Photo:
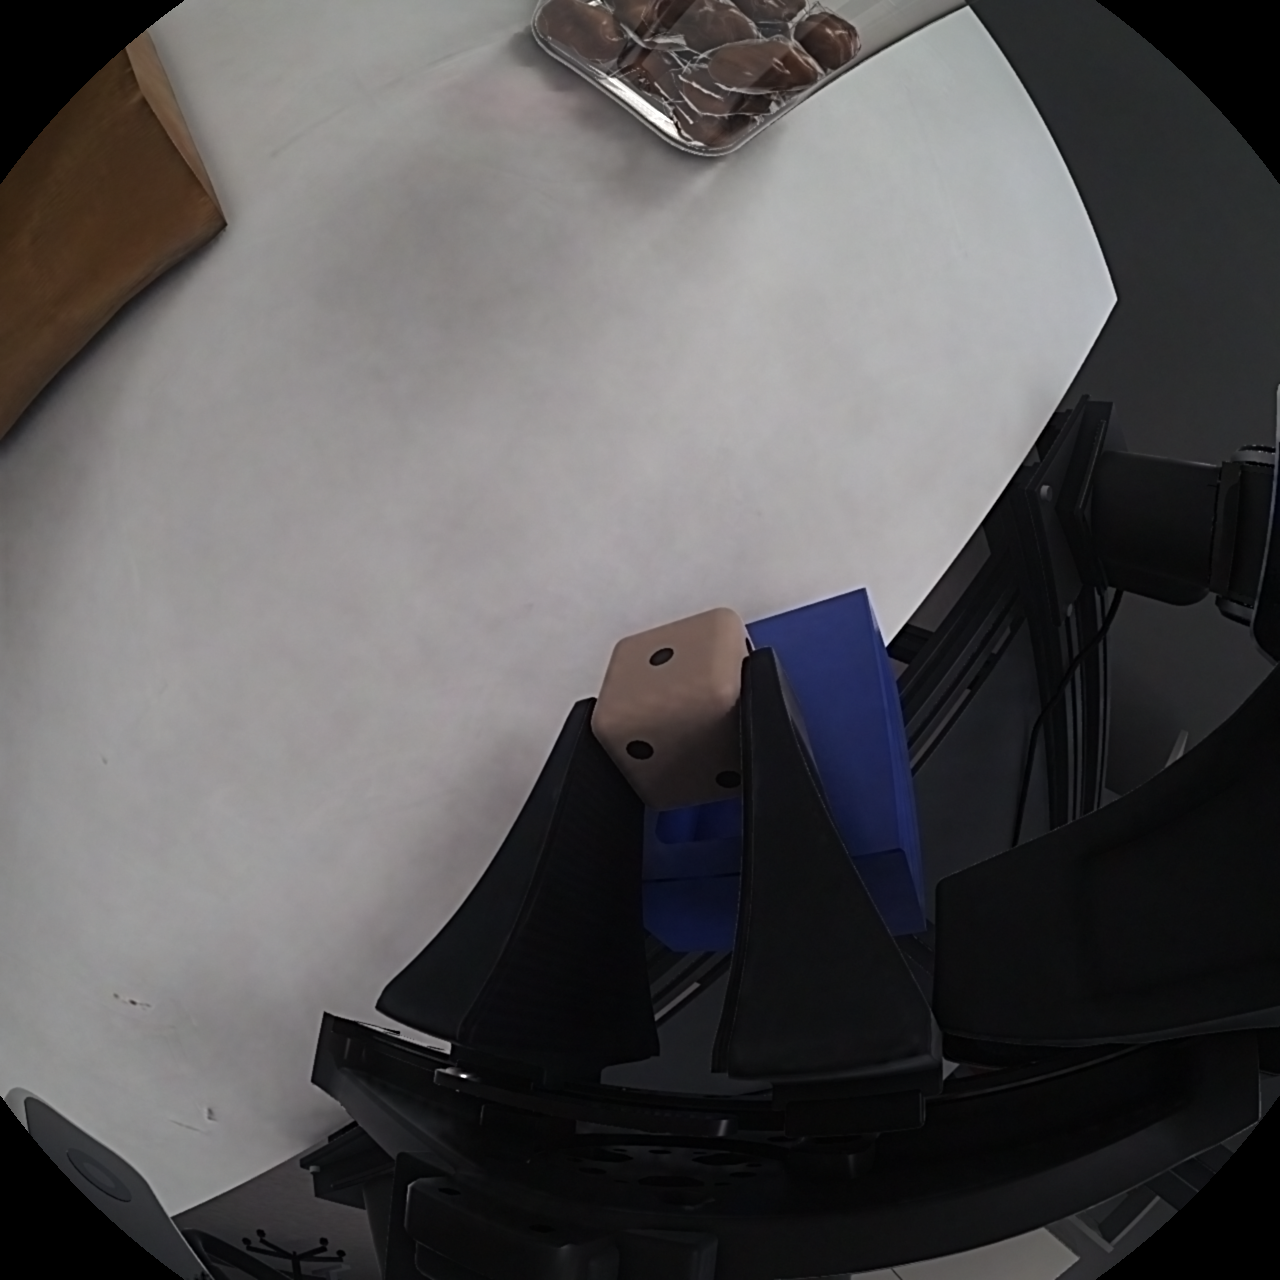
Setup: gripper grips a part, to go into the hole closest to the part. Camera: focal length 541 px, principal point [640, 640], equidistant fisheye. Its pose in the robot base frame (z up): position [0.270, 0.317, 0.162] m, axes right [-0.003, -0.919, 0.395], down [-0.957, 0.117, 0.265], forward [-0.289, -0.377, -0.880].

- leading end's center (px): [717, 757]
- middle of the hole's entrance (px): [729, 776]
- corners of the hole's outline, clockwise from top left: [678, 737], [800, 708], [796, 827], [650, 846]
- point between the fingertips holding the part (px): [686, 709]
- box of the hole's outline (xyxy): [650, 708, 800, 846]
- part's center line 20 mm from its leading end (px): [682, 694]
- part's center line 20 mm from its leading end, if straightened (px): [677, 695]
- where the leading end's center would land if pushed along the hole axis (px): [734, 784]
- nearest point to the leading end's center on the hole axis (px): [712, 750]
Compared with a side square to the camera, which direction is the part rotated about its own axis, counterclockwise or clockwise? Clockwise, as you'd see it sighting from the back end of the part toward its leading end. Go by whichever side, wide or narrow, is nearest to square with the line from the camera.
clockwise
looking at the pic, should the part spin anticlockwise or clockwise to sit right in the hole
clockwise
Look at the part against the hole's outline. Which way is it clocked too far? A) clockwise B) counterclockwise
B
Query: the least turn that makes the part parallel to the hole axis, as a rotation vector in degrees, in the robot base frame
[-1, 2, 3]
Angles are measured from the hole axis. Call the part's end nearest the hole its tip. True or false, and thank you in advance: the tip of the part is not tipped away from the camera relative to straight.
False
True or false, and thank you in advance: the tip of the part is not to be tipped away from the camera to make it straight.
True
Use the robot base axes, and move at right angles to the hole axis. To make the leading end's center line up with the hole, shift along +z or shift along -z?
-z
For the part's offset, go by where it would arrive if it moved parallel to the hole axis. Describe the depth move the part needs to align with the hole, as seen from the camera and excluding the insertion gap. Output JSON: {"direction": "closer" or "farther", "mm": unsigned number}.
{"direction": "farther", "mm": 3}
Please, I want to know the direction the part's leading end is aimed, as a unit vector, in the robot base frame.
[-0.87, -0.49, -0.04]
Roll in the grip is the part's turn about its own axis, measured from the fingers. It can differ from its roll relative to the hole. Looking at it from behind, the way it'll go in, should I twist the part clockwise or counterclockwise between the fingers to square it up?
clockwise
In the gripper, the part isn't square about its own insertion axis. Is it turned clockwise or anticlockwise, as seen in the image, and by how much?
anticlockwise, 2°
